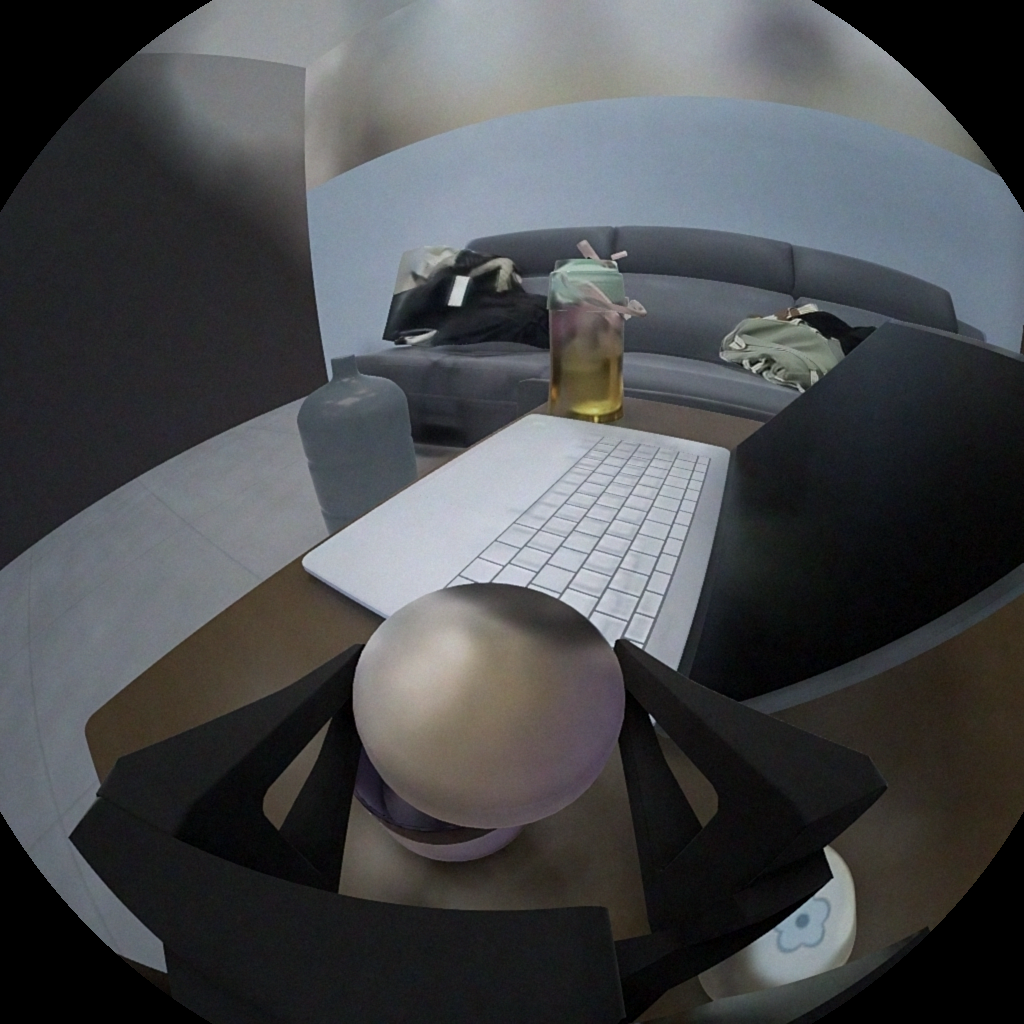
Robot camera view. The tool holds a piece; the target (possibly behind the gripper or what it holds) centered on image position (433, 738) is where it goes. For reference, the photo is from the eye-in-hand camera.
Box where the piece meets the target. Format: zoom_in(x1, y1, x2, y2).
zoom_in(270, 524, 770, 1024)
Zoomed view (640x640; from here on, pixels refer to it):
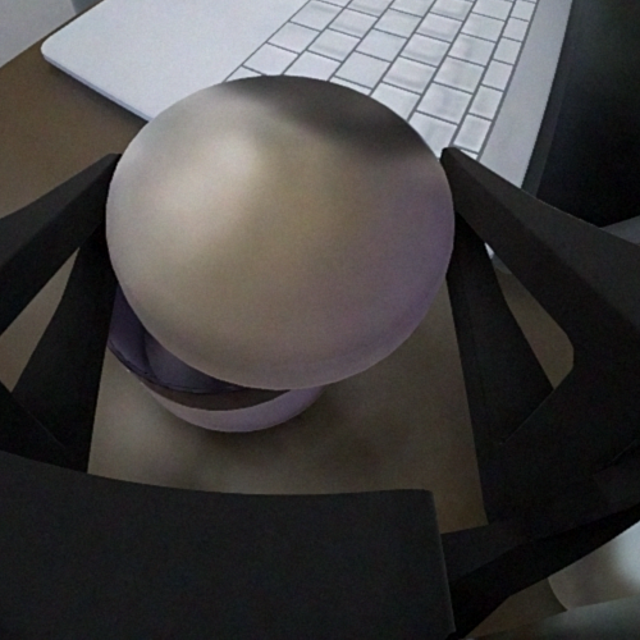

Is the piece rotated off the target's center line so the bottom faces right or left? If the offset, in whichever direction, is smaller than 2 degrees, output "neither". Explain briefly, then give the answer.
Bottom at (280, 232)
10 mm back along its center line: (280, 209)
If it were straight, that would be at (275, 207)
The difference has a component of 3.2 px right
At about 4.96 px/mm, that's 3.2 / 4.96 = 0.6 mm
Its rear end leans asin(0.6 / 10) = 3° that way, so its bottom points left
Answer: left

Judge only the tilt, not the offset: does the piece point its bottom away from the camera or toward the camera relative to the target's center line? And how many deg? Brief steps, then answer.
Bottom at (280, 232)
10 mm back along its center line: (280, 209)
If it were straight, that would be at (275, 207)
The difference has a component of 3.3 px toward the camera
At about 4.04 px/mm, that's 3.3 / 4.04 = 0.8 mm
Its rear end leans asin(0.8 / 10) = 5° that way, so its bottom points away from the camera
Answer: away, 5 degrees

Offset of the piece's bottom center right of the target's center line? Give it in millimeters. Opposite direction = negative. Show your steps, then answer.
Bottom at (280, 232), target at (209, 274)
Gap along the axis ≈ 19.2 mm
Pushed straight on, it lands at (287, 272)
Its miss has a component of 75.3 px right
Scale that way ≈ 4.08 px/mm
Offset = 75.3 / 4.08 = 18.5 mm
Answer: 18.5
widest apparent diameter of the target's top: 250 px
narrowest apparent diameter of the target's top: 213 px
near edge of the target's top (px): (241, 391)
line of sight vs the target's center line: 30 degrees
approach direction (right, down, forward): [0.05, 0.85, 0.52]
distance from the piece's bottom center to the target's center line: 19.1 mm
